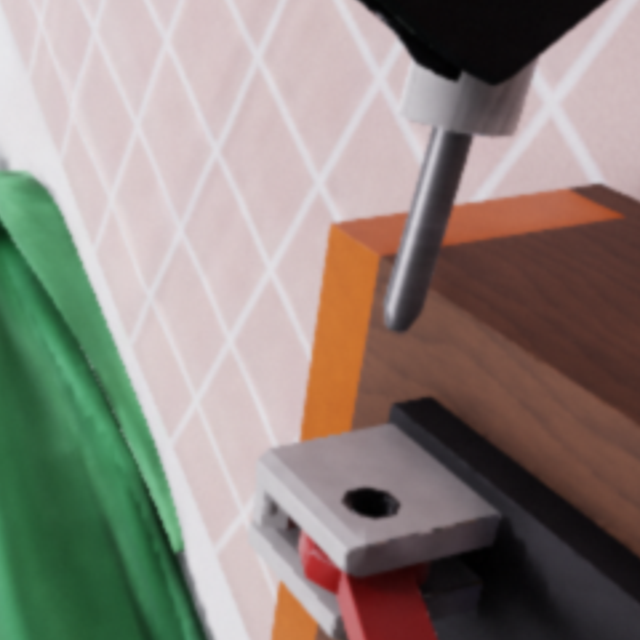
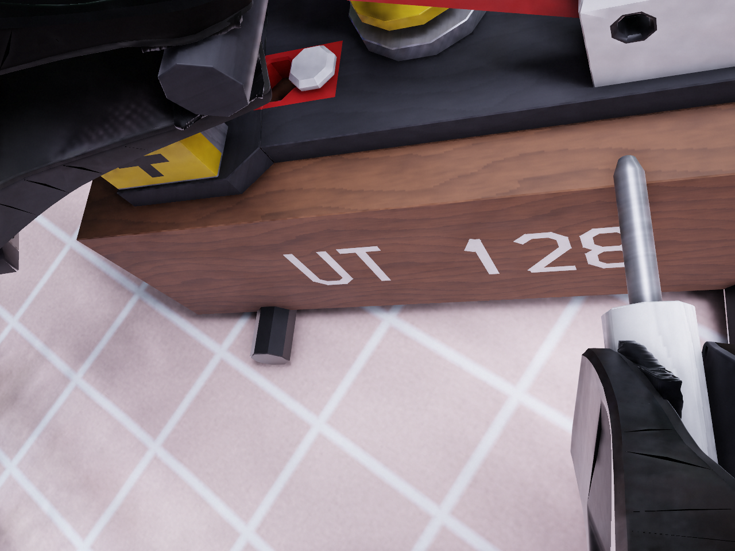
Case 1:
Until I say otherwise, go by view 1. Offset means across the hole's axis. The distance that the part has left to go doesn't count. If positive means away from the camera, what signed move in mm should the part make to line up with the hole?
+3.2 mm
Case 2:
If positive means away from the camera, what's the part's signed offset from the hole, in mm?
-3.2 mm
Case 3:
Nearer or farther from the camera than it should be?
nearer
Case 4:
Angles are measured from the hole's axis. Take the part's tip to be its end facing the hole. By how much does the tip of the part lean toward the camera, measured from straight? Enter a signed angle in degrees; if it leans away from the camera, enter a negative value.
9°
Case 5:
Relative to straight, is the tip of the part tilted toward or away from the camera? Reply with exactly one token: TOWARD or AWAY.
TOWARD
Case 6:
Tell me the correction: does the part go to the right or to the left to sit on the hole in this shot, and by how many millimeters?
To the right, 1.0 millimeters
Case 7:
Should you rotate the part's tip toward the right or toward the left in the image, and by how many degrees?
Toward the right, 5°
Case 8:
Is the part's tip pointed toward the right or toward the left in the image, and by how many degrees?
Toward the left, 5°
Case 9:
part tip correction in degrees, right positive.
5
